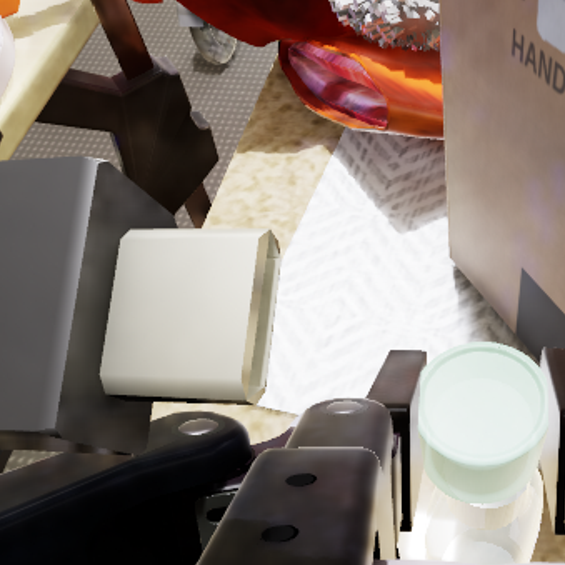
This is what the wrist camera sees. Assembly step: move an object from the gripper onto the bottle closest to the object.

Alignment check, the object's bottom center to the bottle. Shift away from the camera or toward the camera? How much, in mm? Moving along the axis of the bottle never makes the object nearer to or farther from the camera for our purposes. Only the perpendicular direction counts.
0.2 mm toward
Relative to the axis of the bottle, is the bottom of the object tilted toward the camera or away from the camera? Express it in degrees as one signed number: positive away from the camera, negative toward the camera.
+4
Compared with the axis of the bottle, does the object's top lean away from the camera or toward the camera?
toward
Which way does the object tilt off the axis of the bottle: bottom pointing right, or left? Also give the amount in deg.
0°
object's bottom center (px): [479, 448]
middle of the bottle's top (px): [487, 467]
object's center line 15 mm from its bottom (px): [481, 414]
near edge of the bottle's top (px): [485, 508]
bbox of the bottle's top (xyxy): [443, 428, 532, 508]
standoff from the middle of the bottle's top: 8.0 mm
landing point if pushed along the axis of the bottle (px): [478, 465]
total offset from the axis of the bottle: 2.0 mm
